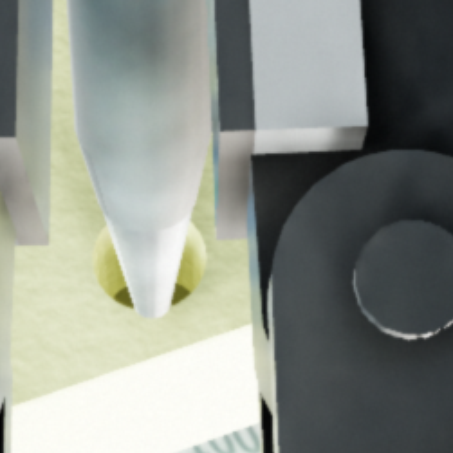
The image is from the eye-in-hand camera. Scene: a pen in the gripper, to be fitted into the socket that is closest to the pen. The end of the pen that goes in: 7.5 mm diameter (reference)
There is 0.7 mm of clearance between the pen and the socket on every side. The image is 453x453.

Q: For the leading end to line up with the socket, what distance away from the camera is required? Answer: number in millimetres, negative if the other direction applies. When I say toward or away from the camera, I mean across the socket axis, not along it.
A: 4
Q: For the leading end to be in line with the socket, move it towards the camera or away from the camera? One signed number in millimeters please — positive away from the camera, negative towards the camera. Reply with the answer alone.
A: 4
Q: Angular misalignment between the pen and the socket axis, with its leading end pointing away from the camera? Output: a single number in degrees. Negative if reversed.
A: -15
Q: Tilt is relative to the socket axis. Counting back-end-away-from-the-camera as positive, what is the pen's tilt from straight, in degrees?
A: 15 degrees
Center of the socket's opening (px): (149, 257)
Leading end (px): (152, 303)
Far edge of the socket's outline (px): (146, 206)
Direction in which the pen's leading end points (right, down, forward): [-0.03, 0.70, 0.72]
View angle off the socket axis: 24°
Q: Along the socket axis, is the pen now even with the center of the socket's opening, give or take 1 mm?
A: Yes
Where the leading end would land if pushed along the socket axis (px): (152, 308)
